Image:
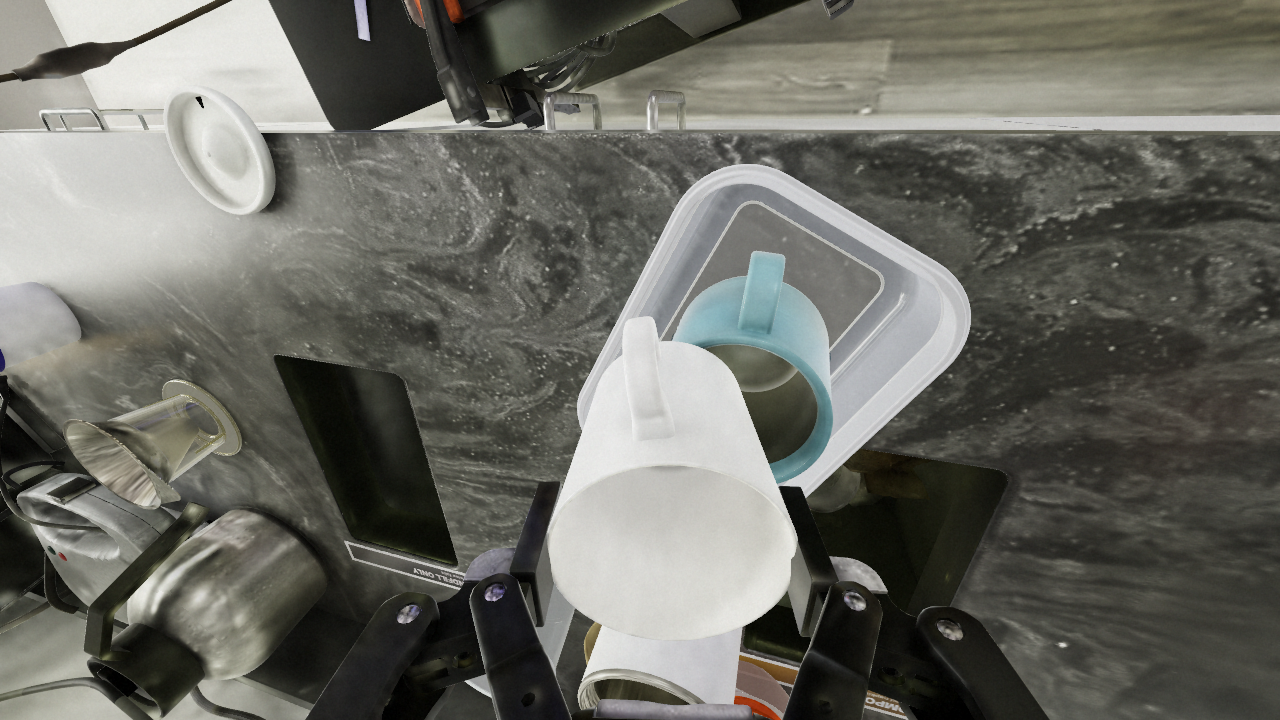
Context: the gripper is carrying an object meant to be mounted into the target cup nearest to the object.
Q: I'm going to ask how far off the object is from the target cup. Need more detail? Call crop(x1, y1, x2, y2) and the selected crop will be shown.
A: crop(440, 190, 910, 660)
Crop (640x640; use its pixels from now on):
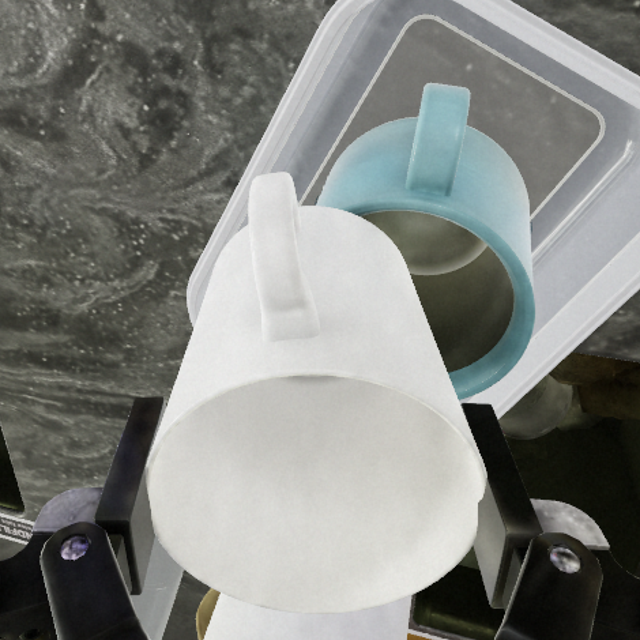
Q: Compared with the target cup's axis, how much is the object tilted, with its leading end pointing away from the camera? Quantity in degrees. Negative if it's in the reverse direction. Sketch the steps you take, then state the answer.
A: If it were straight, the object would be seen about 36° from end-on
It's seen about 32° from end-on
Its rear end leans 36 - 32 = 4° nearer to the camera, so its leading end points further from the camera
Answer: 4
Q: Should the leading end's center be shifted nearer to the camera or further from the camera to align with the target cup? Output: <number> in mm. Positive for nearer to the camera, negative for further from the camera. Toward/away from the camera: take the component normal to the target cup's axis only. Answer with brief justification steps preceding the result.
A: Leading end at (309,296), target cup at (402,311)
Gap along the axis ≈ 8.7 mm
Pushed straight in, it lands at (315,281)
Its miss has a component of 2.1 px nearer to the camera
Scale that way ≈ 2.46 px/mm
Offset = 2.1 / 2.46 = 0.9 mm
Answer: -0.9
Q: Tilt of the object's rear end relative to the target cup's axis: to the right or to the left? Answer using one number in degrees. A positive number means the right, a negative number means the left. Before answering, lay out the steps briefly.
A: Leading end at (309,296)
50 mm back along its center line: (311,400)
If it were straight, that would be at (265,400)
The difference has a component of 44.7 px to the right
At about 3.89 px/mm, that's 44.7 / 3.89 = 11.5 mm
Its rear end leans asin(11.5 / 50) = 13° that way, so its leading end points to the left
Answer: 13
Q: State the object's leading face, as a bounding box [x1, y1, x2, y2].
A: [210, 205, 410, 374]
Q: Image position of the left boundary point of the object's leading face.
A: (211,277)
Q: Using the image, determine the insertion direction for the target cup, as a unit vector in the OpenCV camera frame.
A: [0.28, -0.46, 0.84]
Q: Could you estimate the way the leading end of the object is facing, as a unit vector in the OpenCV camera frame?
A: [0.04, -0.45, 0.89]
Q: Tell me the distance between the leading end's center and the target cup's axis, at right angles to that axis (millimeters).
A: 30.2 mm
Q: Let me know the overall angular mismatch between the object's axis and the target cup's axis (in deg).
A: 14 degrees
